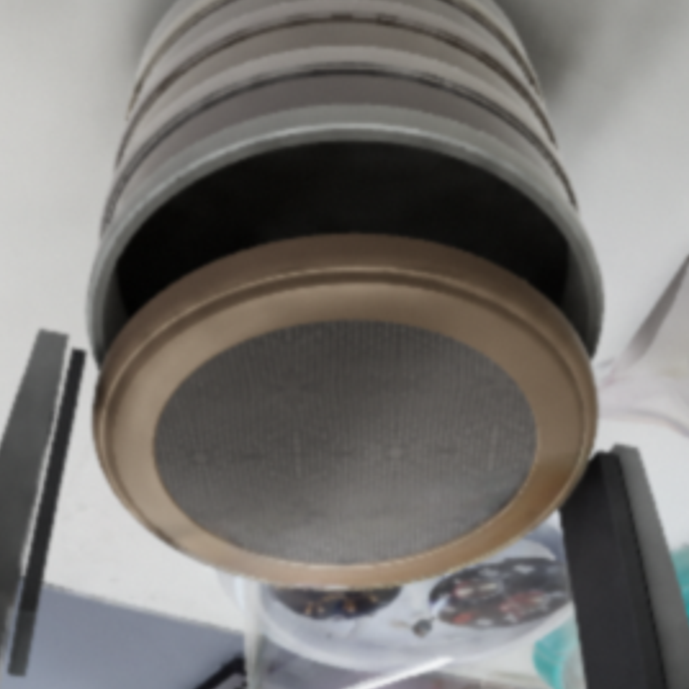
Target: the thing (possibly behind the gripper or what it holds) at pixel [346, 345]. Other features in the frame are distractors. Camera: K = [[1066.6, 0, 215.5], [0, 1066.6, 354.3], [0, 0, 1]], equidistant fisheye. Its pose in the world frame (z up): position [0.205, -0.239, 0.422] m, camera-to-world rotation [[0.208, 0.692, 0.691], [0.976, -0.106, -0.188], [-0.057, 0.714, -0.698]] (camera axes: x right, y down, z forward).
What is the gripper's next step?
Shift the gripped lid 0.0006 m right and 0.0161 m closer to the camera. Then push it straight on.

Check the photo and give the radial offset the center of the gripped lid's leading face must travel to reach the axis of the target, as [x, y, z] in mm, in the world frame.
[-16.0, 2.1, 0.0]

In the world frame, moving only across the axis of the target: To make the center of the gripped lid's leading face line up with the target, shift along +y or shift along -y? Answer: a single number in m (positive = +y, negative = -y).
+0.0021

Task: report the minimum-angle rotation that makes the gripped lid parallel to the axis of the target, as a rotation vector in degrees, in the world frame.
[0, 0, 0]

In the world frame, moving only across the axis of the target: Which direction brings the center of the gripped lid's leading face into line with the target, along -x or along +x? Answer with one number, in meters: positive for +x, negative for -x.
-0.0160

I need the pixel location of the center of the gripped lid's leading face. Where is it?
[345, 430]

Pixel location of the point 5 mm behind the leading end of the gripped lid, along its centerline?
[346, 457]

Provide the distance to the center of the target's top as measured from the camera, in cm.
14.0 cm

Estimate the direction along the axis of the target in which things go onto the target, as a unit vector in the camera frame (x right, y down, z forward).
[0.06, -0.71, 0.70]

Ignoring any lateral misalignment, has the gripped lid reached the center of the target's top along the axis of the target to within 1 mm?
yes

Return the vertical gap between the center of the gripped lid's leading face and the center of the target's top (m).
0.0009

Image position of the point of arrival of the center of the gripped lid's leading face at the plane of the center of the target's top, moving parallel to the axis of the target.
[345, 425]

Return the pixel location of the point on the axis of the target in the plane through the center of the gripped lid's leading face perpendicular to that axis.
[346, 349]
